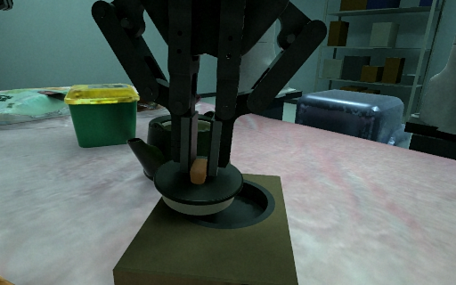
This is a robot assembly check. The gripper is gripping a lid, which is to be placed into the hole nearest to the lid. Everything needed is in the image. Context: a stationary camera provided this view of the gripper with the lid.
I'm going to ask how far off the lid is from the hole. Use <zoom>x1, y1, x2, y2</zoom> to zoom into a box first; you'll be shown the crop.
<zoom>10, 5, 290, 285</zoom>
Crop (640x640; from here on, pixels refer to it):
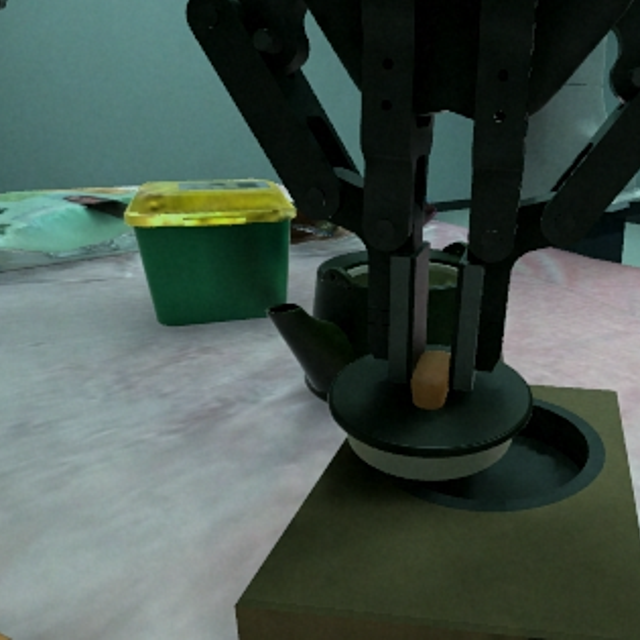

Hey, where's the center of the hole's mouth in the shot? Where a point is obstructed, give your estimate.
(489, 442)

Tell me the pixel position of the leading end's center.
(430, 429)

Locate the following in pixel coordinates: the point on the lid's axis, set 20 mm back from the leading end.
(433, 370)

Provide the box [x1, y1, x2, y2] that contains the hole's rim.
[389, 398, 589, 500]

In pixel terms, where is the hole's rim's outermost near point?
(493, 500)

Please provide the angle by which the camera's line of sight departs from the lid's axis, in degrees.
56 deg

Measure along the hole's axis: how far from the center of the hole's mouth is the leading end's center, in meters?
0.0040 m

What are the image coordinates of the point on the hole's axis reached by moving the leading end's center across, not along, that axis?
(489, 430)

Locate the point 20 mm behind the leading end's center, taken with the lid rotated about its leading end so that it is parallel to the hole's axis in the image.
(430, 367)

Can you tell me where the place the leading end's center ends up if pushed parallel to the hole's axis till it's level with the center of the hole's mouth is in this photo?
(430, 441)

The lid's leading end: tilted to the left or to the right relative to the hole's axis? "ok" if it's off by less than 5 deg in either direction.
ok

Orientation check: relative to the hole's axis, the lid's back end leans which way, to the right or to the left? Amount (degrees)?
right, 3 deg

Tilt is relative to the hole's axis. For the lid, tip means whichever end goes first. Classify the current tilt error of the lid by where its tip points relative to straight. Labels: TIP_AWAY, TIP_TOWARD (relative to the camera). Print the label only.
TIP_AWAY
